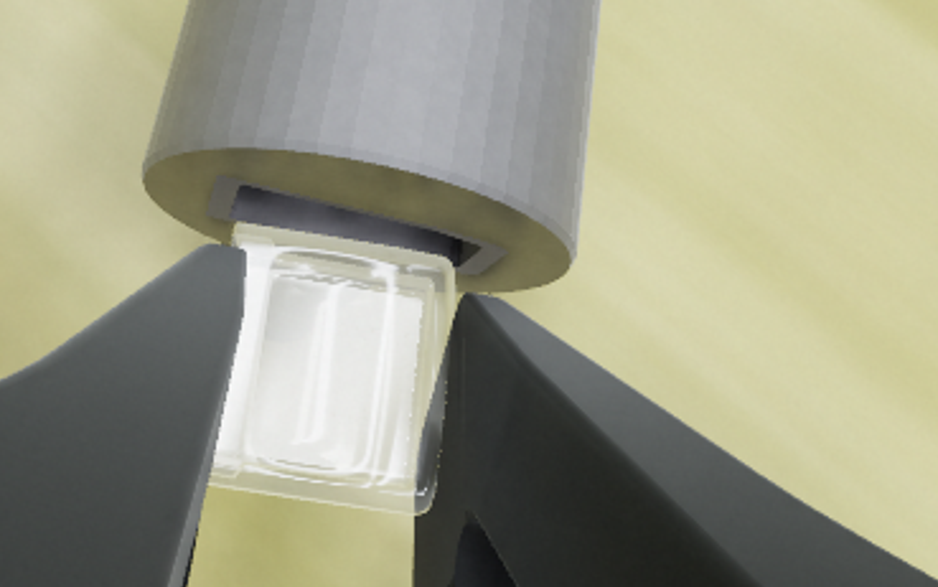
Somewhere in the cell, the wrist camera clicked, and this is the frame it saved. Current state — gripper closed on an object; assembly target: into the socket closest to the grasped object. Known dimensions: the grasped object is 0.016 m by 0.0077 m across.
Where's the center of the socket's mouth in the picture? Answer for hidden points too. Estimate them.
[352, 230]

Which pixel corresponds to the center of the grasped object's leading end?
[344, 246]

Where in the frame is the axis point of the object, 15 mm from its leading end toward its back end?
[313, 471]

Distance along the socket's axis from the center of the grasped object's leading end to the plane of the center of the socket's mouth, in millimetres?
2 mm

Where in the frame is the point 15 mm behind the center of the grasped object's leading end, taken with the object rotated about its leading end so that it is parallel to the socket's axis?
[301, 469]

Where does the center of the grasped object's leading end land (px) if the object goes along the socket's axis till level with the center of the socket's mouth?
[348, 223]

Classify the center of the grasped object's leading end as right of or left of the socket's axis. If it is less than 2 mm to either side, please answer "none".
none

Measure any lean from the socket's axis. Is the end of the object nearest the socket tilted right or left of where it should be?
left

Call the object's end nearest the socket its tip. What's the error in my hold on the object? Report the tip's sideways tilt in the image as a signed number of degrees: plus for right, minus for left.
-3.1°

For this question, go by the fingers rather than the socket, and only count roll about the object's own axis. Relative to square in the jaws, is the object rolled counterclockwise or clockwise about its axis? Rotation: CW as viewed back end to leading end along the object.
Counterclockwise

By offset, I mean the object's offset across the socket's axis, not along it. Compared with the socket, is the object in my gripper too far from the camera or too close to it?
It's too close to the camera.

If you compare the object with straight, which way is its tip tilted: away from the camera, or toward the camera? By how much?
Toward the camera, 1.5 degrees

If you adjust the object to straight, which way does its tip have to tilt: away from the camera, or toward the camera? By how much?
Away from the camera, 1.5 degrees

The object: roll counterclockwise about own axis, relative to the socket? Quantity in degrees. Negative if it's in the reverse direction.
+7.1
